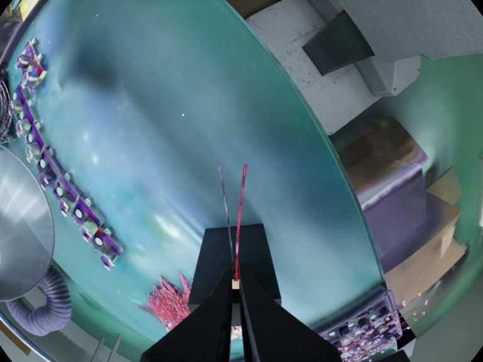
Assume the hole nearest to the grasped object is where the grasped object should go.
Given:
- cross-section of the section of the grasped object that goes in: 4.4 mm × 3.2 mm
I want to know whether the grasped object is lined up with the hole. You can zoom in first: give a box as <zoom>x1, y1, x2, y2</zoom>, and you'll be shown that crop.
<zoom>190, 220, 290, 320</zoom>
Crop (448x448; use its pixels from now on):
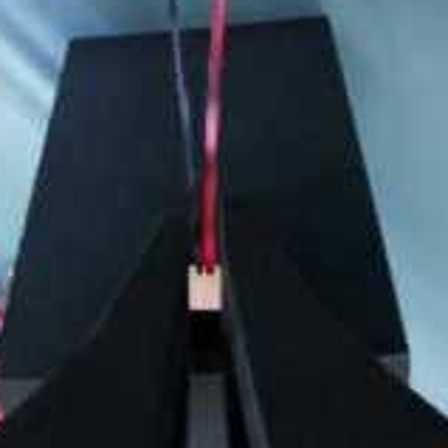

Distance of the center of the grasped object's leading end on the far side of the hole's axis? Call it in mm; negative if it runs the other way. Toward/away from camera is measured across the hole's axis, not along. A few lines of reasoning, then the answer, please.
Leading end at (206,302), hole at (207,330)
Gap along the axis ≈ 3.9 mm
Pushed straight in, it lands at (209,320)
Its miss has a component of 9.1 px away from the camera
Scale that way ≈ 5.43 px/mm
Offset = 9.1 / 5.43 = 1.7 mm
=> 1.7

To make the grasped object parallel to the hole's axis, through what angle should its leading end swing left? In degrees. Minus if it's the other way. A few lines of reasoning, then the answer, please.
Leading end at (206,302)
30 mm back along its center line: (202,123)
If it were straight, that would be at (175,127)
The difference has a component of 26.7 px right
At about 8.86 px/mm, that's 26.7 / 8.86 = 3.0 mm
Its tail end leans asin(3.0 / 30) = 6° that way, so its leading end points left
=> -6

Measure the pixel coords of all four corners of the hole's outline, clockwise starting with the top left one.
(176,313), (238,308), (240,347), (175,352)

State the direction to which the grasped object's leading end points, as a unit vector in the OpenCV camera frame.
[0.00, 0.96, 0.28]
